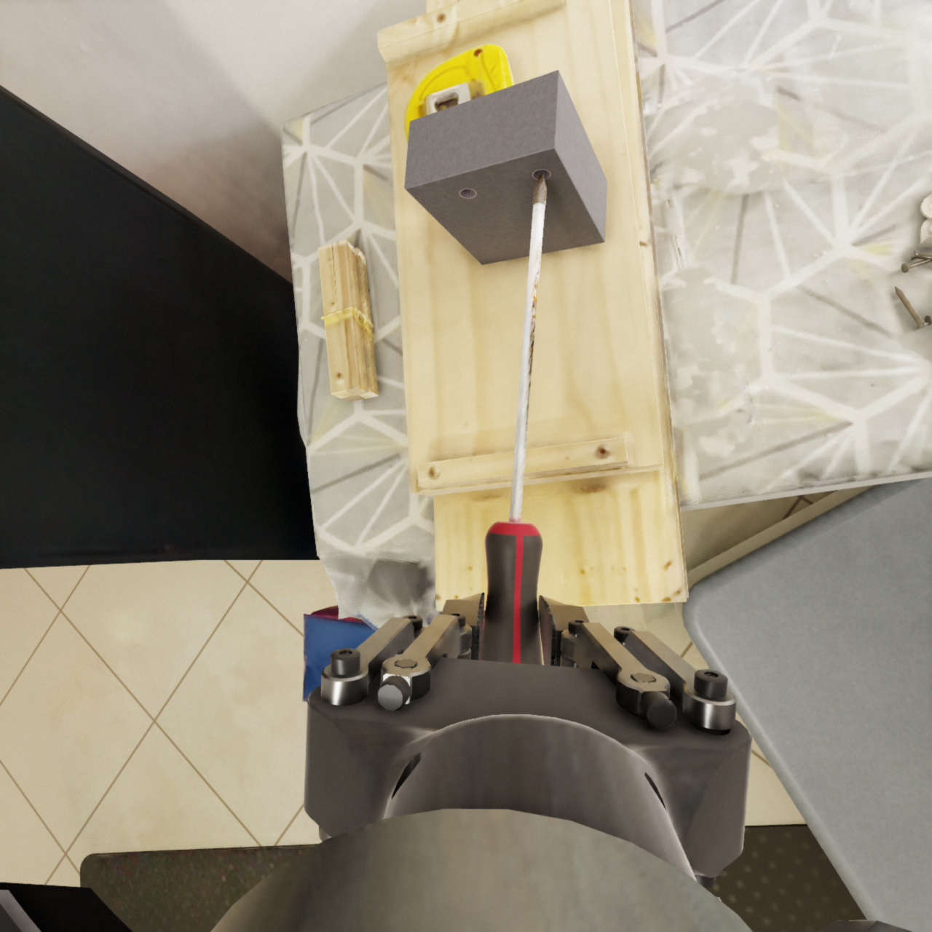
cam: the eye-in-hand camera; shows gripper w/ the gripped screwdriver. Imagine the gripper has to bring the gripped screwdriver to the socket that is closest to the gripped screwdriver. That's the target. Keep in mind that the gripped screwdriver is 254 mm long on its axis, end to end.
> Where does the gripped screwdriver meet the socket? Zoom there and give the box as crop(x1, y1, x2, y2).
crop(500, 130, 610, 240)
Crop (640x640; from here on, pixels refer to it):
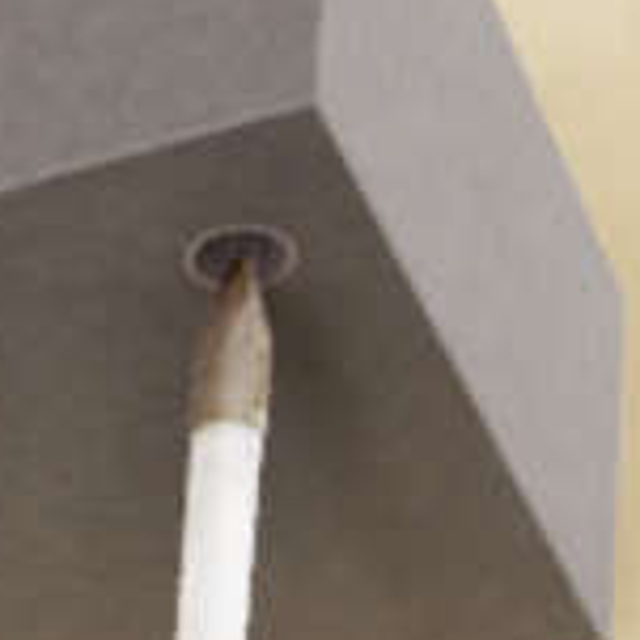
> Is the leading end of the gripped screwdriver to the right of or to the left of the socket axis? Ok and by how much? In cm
0.0 cm
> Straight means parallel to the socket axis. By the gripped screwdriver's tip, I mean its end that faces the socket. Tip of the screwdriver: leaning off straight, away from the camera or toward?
Toward
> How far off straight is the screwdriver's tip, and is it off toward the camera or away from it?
4.4°, toward the camera
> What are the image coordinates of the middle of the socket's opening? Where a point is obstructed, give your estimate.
(239,258)
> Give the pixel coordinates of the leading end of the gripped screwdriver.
(239,263)
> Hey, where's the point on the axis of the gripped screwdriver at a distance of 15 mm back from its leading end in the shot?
(228,469)
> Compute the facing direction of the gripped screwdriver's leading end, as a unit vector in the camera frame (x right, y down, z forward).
[0.05, -1.00, 0.03]
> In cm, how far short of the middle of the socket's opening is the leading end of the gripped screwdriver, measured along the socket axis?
0.1 cm
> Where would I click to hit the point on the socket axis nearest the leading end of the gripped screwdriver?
(239,266)
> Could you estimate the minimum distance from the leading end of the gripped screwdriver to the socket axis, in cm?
0.0
